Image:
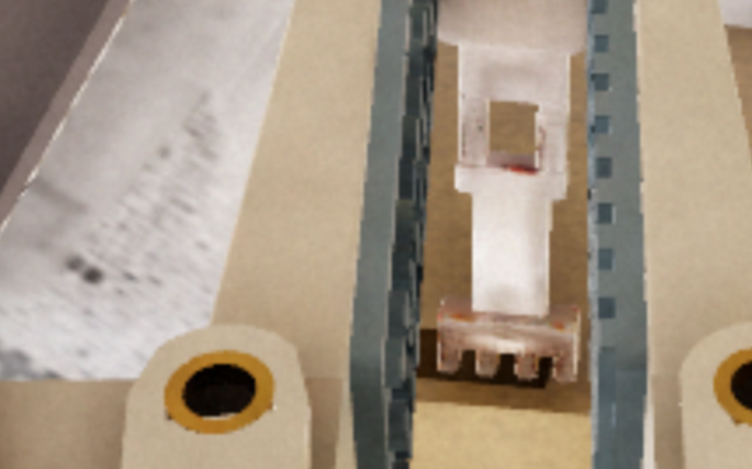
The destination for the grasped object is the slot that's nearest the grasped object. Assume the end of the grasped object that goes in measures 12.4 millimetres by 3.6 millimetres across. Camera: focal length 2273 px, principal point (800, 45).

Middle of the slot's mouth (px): (464, 356)
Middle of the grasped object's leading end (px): (508, 367)
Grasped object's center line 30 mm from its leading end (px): (513, 88)
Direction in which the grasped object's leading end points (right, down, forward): [-0.08, 0.86, 0.51]
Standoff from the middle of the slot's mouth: 0.6 mm
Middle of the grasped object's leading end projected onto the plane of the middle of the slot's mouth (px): (508, 372)
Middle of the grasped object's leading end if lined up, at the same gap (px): (464, 351)

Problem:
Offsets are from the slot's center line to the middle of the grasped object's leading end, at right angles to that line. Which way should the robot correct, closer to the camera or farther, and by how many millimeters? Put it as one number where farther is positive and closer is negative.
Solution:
+2.4 mm

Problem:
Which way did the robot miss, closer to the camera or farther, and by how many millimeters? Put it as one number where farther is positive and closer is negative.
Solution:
-2.4 mm

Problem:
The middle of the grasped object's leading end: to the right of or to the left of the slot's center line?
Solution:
Right

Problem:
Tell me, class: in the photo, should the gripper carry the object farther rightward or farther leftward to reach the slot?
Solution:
It should carry it farther leftward.

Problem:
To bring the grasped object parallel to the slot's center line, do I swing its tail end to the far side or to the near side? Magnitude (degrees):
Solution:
Far side, 0.2°
